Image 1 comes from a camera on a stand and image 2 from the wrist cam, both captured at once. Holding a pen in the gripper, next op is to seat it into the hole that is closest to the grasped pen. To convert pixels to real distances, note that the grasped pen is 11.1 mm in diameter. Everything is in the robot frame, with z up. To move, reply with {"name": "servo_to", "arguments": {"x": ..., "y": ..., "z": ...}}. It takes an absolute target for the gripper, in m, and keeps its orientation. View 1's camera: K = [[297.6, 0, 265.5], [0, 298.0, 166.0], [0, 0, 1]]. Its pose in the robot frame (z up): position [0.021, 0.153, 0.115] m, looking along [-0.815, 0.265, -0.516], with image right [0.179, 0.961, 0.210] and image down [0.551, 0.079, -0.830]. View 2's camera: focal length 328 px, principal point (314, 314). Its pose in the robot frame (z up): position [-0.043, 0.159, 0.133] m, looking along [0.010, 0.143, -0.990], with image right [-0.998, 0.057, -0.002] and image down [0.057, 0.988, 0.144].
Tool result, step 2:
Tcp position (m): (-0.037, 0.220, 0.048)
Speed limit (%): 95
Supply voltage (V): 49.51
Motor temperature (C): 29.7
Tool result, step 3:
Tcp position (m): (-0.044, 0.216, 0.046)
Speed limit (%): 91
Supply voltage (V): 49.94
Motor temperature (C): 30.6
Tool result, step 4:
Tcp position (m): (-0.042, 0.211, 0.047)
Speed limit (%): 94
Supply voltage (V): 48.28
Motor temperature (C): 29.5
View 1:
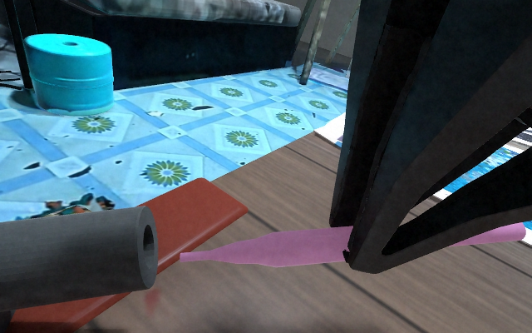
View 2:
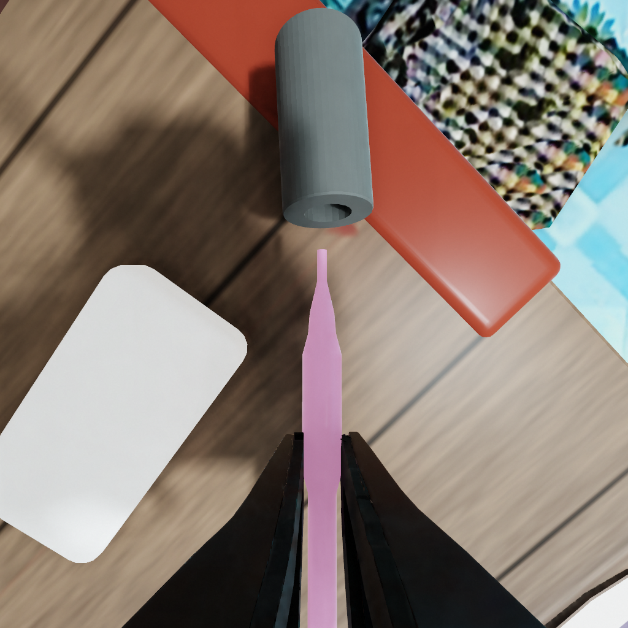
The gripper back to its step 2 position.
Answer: {"name": "servo_to", "arguments": {"x": -0.037, "y": 0.220, "z": 0.048}}
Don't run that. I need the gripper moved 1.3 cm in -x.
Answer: {"name": "servo_to", "arguments": {"x": -0.055, "y": 0.211, "z": 0.047}}
